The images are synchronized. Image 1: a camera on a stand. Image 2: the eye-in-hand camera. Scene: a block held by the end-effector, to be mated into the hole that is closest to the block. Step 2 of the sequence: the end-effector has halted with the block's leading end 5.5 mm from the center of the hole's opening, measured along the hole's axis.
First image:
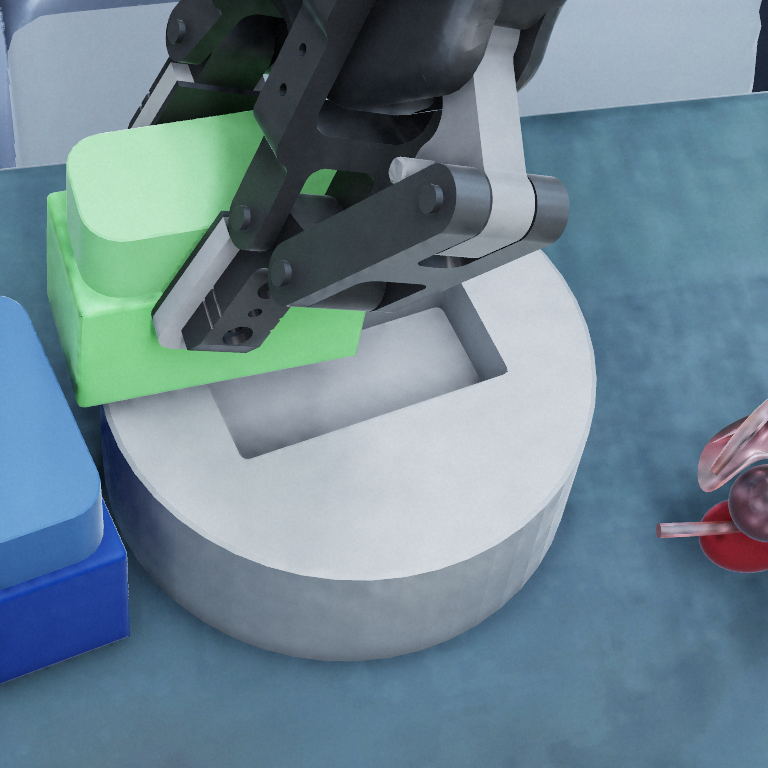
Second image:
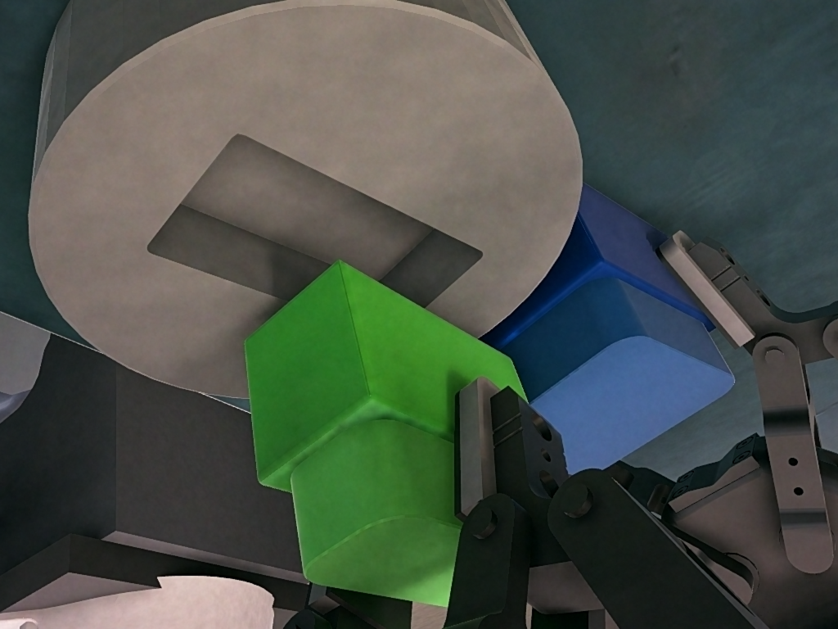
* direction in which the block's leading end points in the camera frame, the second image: [-0.23, -0.74, 0.63]
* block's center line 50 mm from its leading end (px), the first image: (216, 189)
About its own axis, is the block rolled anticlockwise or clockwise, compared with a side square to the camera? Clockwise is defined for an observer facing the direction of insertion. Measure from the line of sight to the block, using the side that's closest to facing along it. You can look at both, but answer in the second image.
anticlockwise
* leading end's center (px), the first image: (202, 324)
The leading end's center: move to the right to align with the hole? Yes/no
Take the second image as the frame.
no
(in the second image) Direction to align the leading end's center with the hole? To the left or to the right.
left
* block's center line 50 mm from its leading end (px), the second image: (437, 538)
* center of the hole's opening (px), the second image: (328, 252)
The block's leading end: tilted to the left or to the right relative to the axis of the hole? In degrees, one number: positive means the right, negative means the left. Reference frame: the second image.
0.1
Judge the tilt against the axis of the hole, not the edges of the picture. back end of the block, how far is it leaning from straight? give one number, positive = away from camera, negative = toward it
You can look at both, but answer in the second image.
-2.8°
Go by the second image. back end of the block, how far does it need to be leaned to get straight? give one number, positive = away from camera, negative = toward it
+2.8°
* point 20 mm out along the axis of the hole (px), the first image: (355, 306)
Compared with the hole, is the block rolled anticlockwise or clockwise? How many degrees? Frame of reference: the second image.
clockwise, 6.5 deg
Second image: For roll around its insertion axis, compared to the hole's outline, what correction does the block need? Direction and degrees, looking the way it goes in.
Counterclockwise 6.5°
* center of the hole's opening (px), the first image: (349, 356)
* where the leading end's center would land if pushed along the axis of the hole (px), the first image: (201, 338)
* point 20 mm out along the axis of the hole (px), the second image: (344, 325)
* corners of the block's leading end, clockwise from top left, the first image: (45, 290), (318, 243), (358, 357), (77, 410)
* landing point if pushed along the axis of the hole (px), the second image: (383, 332)
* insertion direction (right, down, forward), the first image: [-0.09, 0.55, 0.83]
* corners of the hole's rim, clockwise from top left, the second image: (236, 130), (486, 253), (391, 337), (142, 251)
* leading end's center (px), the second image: (387, 350)
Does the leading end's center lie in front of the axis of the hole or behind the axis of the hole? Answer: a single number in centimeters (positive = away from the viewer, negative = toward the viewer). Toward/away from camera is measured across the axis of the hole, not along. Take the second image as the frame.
3.3
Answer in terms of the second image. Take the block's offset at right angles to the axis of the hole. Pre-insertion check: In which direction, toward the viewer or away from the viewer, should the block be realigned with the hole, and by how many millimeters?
Toward the viewer, 33 mm
